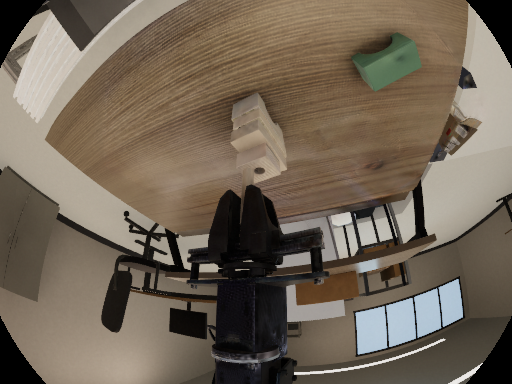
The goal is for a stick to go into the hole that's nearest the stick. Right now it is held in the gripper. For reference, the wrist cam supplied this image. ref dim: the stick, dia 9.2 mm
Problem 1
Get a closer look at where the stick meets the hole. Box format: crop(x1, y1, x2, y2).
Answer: crop(200, 100, 300, 200)
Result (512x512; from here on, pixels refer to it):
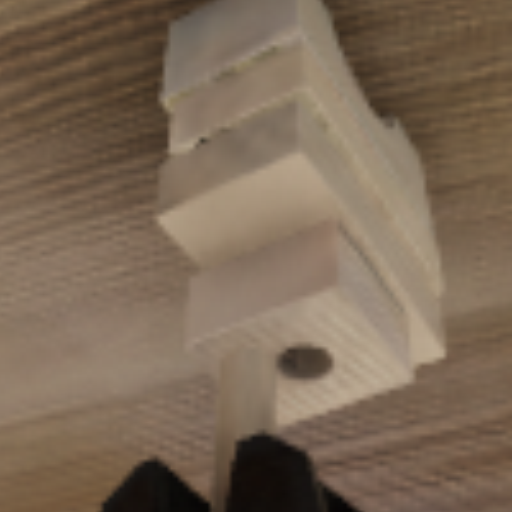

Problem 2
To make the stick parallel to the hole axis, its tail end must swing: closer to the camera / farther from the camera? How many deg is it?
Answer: 0°

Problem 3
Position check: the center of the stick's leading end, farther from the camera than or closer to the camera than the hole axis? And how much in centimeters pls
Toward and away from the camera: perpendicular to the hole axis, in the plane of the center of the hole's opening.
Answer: closer, 0.81 cm

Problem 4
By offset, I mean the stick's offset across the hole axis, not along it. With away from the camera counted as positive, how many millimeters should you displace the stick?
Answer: 8.1 mm

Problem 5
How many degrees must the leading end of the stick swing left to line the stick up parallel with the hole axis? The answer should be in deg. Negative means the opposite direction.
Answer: 1

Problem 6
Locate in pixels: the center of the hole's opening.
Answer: [305, 364]

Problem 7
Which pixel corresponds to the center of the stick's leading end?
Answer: [247, 364]

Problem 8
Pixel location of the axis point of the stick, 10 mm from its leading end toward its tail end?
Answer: [245, 414]

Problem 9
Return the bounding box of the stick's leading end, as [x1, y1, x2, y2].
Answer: [219, 346, 276, 382]

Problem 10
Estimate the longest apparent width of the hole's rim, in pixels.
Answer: 56 px

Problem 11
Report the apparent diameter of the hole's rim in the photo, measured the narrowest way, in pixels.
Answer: 35 px

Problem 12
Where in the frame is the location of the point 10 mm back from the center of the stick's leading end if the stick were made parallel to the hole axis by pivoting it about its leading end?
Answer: [247, 415]

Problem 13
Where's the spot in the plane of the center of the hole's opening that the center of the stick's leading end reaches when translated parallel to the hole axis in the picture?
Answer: [248, 335]
